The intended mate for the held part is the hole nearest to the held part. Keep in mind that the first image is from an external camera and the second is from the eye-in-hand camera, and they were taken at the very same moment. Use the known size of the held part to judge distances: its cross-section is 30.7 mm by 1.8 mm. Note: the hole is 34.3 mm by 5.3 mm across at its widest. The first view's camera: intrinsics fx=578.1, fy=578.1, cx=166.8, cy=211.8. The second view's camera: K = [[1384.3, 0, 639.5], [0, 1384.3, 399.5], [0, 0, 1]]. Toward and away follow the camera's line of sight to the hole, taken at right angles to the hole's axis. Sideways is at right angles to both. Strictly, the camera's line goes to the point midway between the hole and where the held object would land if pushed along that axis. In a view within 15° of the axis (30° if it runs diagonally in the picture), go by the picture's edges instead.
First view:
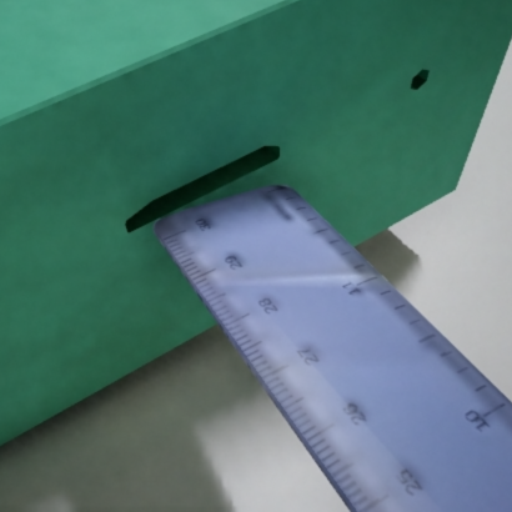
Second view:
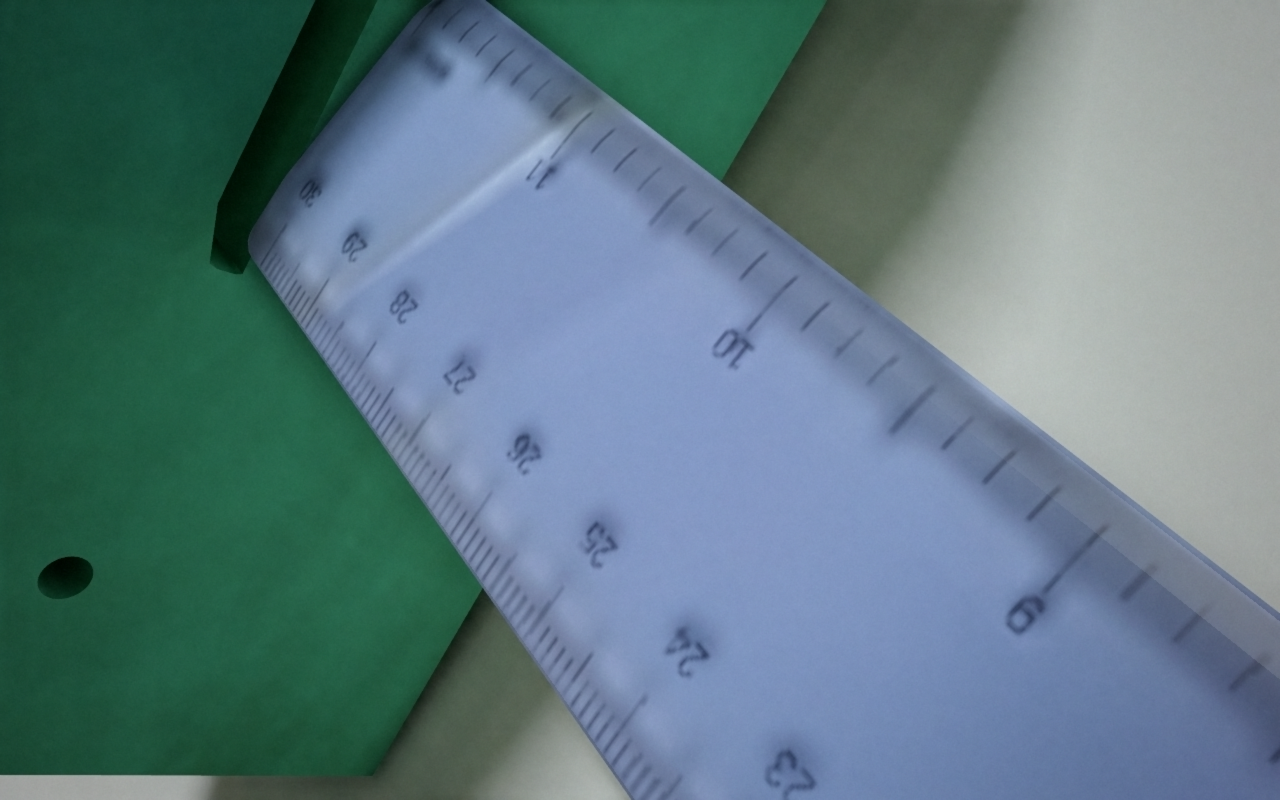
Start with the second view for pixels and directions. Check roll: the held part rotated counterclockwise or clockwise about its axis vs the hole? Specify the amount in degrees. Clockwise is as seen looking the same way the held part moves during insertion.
Clockwise, 12°
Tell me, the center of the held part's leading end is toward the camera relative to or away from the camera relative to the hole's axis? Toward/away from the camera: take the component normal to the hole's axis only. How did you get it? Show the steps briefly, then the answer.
The second view: leading end at (342, 113), hole at (295, 105)
The first view: leading end at (218, 200), hole at (205, 185)
Let g be the gap along the axis, d the offset away from the second view's camera, and s the offset to the right in the second view
s ≈ 2.5 mm
In the second view it looks 3.2 mm out along the axis: 0.5 g + 0.86 d - 0.02 s = 3.2
In the first view it looks 3.9 mm out along the axis: 0.79 g + 0.43 d + 0.44 s = 3.9
Solving: g = 2.2 mm, d = 2.5 mm
Answer: Away
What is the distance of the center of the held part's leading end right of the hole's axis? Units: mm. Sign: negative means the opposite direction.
2.5
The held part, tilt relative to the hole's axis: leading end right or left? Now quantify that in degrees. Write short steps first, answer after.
Leading end at (342, 113)
50 mm back along its center line: (624, 413)
If it were straight, that would be at (637, 407)
The difference has a component of 13.8 px left
At about 15.27 px/mm, that's 13.8 / 15.27 = 0.9 mm
Its back end leans asin(0.9 / 50) = 1° that way, so its leading end points right
Answer: Right, 1°
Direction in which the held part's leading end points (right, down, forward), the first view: [-0.47, -0.62, 0.64]
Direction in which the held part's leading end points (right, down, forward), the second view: [-0.51, -0.53, 0.67]
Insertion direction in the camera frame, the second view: [-0.53, -0.52, 0.67]
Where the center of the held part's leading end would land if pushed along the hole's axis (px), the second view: (333, 103)
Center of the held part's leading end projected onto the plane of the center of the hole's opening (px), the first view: (212, 193)
